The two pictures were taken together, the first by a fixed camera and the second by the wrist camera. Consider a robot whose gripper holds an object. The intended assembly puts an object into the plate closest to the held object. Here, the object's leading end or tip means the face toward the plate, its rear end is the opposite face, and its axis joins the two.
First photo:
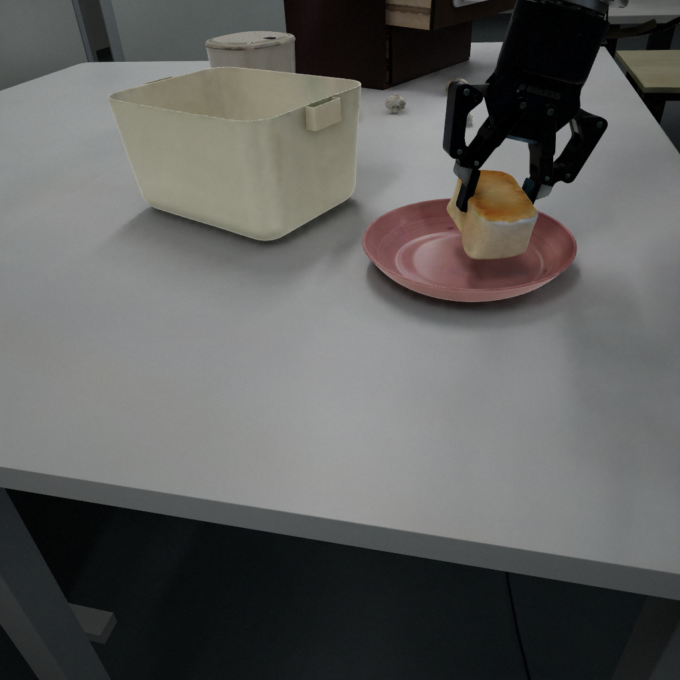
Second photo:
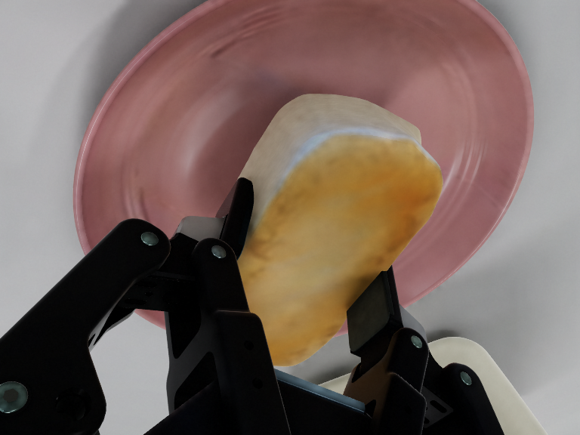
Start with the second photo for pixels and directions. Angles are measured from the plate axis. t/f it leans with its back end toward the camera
true
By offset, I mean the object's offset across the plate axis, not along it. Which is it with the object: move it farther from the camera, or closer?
Move it farther from the camera, 13.9 mm.
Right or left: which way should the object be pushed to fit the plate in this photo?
It should be pushed to the right.
